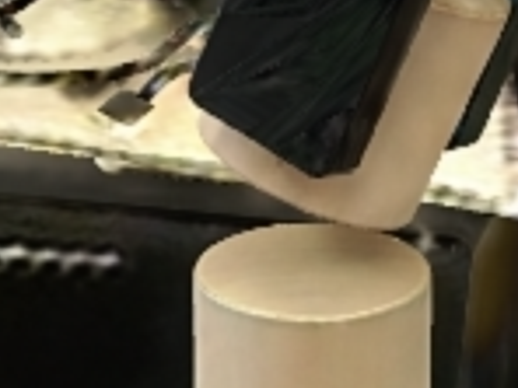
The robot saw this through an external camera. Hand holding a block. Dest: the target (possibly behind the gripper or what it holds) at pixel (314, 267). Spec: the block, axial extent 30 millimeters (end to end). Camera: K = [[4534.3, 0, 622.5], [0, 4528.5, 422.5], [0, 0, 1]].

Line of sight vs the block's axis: 72°
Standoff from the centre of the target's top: 8.0 mm
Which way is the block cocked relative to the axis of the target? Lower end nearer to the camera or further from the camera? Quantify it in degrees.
Nearer, 2°
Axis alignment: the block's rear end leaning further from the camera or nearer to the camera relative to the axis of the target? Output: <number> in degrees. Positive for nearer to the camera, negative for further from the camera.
-2
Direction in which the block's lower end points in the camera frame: [-0.43, 0.84, 0.33]
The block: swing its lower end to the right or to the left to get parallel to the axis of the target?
Right
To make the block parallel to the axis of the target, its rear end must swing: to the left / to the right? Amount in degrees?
Left, 24°
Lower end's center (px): [303, 171]
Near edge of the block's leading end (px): [305, 213]
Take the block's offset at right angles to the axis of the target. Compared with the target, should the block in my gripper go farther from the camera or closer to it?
It should go closer to the camera.
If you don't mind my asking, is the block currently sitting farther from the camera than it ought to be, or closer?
farther
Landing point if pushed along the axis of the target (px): [303, 231]
